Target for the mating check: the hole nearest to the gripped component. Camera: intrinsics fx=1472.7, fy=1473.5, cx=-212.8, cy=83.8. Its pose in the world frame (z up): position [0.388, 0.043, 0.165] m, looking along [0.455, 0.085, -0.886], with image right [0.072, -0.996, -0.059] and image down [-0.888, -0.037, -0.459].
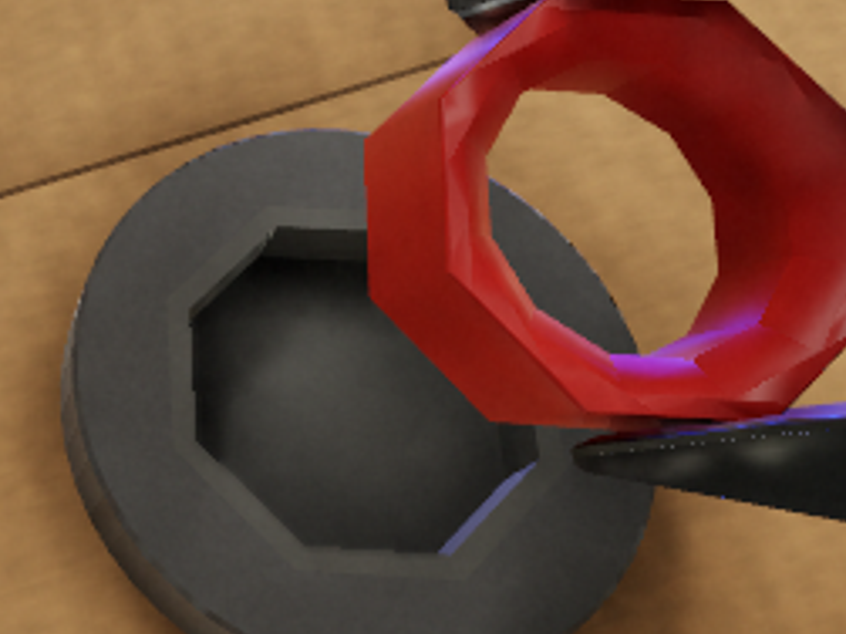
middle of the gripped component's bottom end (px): (556, 231)
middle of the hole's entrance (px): (359, 381)
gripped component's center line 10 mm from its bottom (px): (623, 210)
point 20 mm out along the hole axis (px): (422, 319)
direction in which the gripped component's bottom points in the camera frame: [-0.01, 0.26, 0.97]
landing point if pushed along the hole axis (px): (432, 345)
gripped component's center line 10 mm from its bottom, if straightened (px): (609, 183)

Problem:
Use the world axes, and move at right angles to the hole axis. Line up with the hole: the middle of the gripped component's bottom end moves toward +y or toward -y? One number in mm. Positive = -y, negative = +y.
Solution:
-7.8

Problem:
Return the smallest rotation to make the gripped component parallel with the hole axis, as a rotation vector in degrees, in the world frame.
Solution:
[-5, 12, 0]

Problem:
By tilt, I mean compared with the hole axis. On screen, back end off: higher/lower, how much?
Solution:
Lower, 12°

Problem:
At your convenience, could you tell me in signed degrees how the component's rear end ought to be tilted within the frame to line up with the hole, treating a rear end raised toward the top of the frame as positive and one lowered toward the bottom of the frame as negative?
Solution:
+12°

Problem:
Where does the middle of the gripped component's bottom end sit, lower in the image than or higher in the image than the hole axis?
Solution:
higher

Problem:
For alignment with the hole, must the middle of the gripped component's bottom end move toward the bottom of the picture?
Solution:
yes

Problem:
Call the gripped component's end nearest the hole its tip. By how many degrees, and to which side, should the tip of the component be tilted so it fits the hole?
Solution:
4° to the right

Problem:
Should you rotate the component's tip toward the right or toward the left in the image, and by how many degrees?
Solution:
Toward the right, 4°

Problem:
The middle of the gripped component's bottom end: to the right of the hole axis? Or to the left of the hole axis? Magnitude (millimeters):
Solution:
8.1 mm right

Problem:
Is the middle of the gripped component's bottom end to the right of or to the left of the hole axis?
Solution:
right

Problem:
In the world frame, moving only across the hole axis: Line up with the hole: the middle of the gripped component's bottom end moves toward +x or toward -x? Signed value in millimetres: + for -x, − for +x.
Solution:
4.2
